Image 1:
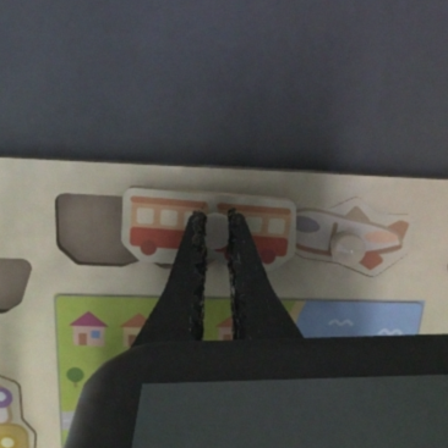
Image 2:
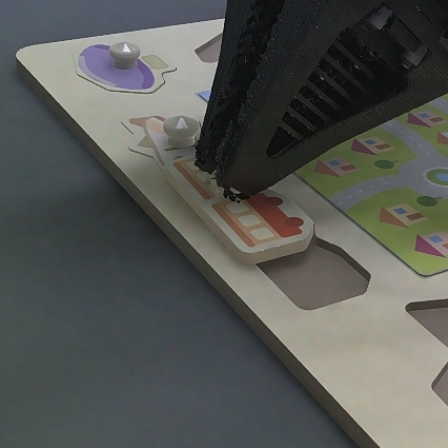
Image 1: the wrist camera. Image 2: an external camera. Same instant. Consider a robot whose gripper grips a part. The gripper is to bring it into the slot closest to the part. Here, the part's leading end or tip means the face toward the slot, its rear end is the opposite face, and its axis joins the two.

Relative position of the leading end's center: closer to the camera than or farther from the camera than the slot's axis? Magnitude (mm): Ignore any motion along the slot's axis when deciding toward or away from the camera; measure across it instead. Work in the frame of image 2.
19.2 mm farther

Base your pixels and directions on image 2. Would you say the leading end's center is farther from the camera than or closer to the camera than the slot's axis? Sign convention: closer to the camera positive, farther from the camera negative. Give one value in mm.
-19.2

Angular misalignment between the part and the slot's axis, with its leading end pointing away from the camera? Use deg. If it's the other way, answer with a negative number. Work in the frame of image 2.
1

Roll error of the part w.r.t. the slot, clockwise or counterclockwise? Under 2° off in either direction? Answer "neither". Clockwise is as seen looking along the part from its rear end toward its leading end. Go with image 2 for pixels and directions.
neither

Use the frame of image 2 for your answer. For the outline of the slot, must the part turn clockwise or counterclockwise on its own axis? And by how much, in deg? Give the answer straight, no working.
1° counterclockwise
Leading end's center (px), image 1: (210,227)
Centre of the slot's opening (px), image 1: (143,233)
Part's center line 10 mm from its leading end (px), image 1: (211,236)
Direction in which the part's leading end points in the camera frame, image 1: [-0.05, -0.22, 0.97]
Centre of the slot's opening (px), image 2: (288,245)
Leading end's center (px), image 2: (238,206)
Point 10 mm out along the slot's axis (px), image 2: (290,216)
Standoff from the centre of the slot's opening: 1.8 mm
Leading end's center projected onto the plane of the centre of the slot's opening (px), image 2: (238,211)
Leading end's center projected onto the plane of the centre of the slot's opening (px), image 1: (210,226)
